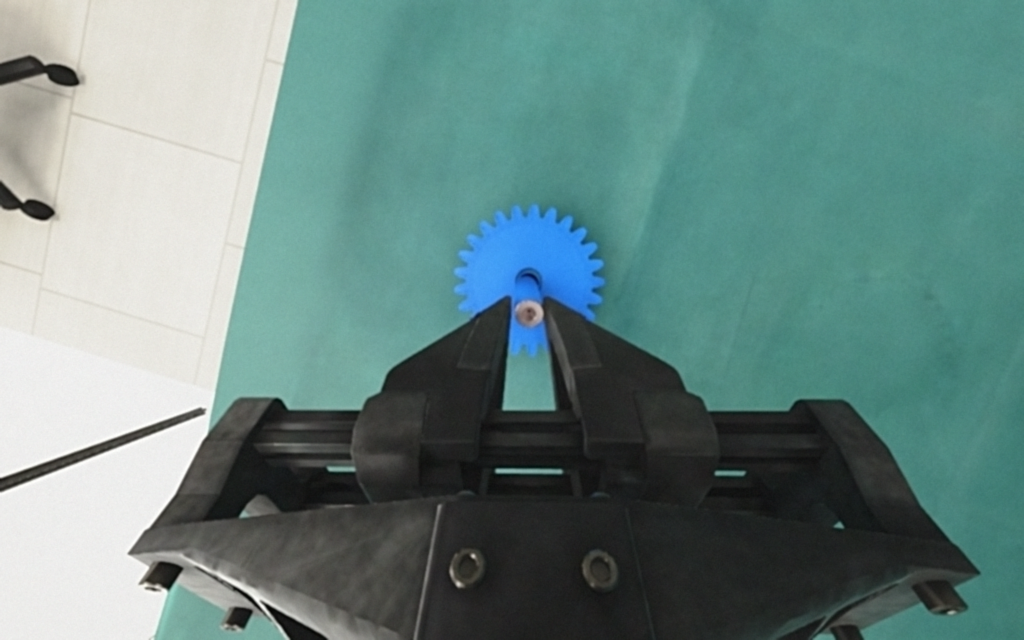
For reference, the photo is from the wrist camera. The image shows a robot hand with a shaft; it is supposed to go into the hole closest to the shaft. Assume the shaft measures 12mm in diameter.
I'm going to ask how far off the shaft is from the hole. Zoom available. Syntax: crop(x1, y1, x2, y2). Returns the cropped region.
crop(470, 240, 570, 340)
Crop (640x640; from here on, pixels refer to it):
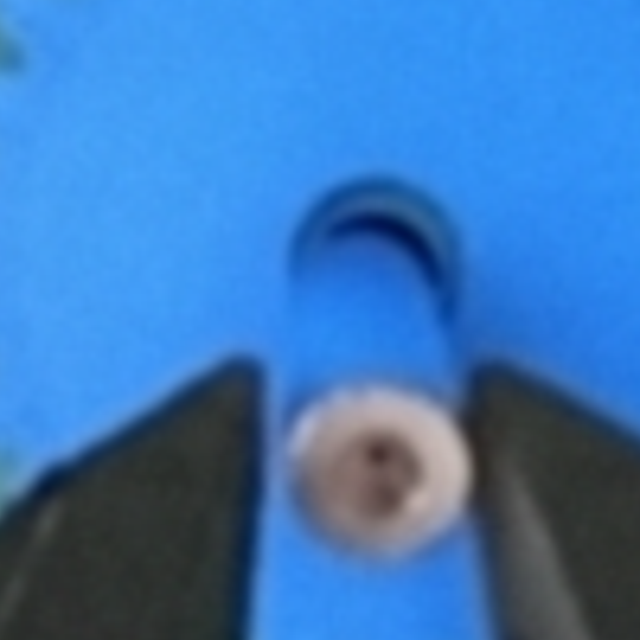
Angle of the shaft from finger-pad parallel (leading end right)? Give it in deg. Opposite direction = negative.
-2
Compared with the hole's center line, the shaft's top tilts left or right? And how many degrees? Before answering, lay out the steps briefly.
Leading end at x=358, y=302
50 mm back along its center line: x=379, y=474
If it were straight, that would be at x=356, y=293
The difference has a component of 24.1 px right
At about 16.14 px/mm, that's 24.1 / 16.14 = 1.5 mm
Its top leans asin(1.5 / 50) = 2° that way, so its leading end points left
Final answer: 2° right
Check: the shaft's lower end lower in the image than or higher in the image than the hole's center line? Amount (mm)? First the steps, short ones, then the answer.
Leading end at x=358, y=302, hole at x=376, y=265
Gap along the axis ≈ 2.1 mm
Pushed straight in, it lands at x=358, y=302
Its miss has a component of 37.5 px toward the bottom of the picture
Scale that way ≈ 11.95 px/mm
Offset = 37.5 / 11.95 = 3.1 mm
Final answer: 3.1 mm lower
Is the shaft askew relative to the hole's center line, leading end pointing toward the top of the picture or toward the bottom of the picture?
up
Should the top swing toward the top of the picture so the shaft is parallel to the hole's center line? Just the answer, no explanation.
yes
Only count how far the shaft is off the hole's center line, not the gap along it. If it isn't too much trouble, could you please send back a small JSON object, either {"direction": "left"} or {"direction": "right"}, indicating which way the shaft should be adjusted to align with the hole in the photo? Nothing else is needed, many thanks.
{"direction": "right"}
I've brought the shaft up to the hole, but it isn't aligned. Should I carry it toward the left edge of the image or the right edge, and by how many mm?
The right edge, 1.4 mm
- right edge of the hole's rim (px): x=457, y=265
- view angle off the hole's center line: 2°
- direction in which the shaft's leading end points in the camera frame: [0.01, -0.30, 0.95]
